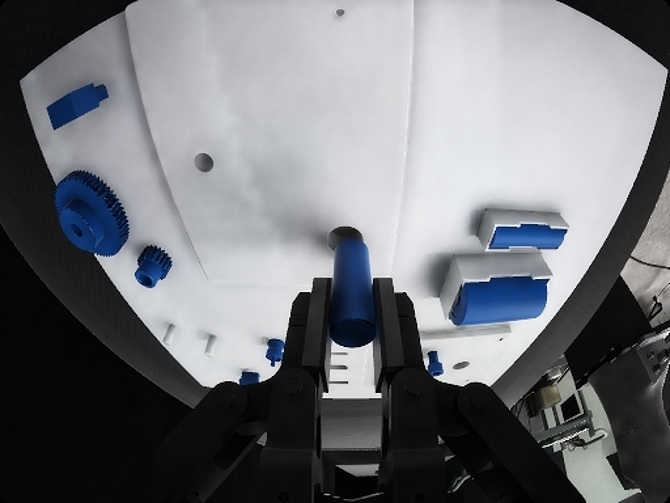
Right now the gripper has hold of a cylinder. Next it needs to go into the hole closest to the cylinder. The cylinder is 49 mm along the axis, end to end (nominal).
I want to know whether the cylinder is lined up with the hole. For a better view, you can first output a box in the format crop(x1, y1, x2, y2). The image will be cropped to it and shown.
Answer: crop(260, 210, 430, 380)
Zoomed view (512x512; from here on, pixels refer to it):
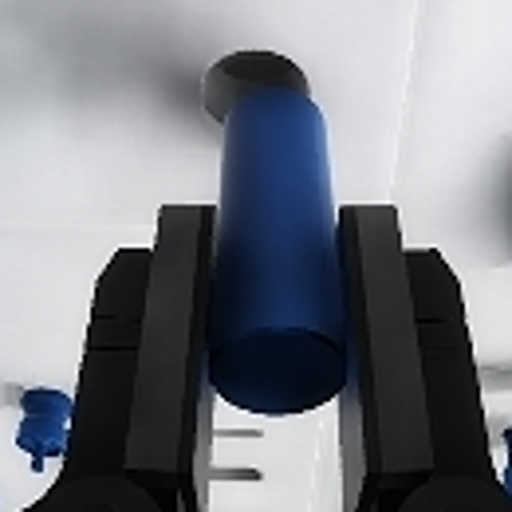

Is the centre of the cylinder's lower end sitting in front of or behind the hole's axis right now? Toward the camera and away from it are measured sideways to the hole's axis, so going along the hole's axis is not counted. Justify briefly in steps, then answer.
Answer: Leading end at (274,129), hole at (255,93)
Gap along the axis ≈ 3.1 mm
Pushed straight in, it lands at (274,116)
Its miss has a component of 22.7 px away from the viewer
Scale that way ≈ 4.81 px/mm
Offset = 22.7 / 4.81 = 4.7 mm
So: Behind

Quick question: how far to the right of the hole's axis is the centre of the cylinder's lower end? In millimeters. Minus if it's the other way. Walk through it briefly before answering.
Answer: Leading end at (274,129), hole at (255,93)
Gap along the axis ≈ 3.1 mm
Pushed straight in, it lands at (274,116)
Its miss has a component of 19.2 px to the right
Scale that way ≈ 6.35 px/mm
Offset = 19.2 / 6.35 = 3.0 mm
So: 3.0

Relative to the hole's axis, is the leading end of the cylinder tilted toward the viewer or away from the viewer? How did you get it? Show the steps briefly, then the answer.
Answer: Leading end at (274,129)
30 mm back along its center line: (277,261)
If it were straight, that would be at (277,282)
The difference has a component of 19.8 px toward the viewer
At about 4.71 px/mm, that's 19.8 / 4.71 = 4.2 mm
Its rear end leans asin(4.2 / 30) = 8° that way, so its leading end points away from the viewer
So: Away
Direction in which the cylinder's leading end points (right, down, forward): [0.04, -0.56, 0.83]
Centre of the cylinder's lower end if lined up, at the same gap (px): (255,106)
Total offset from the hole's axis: 5.6 mm
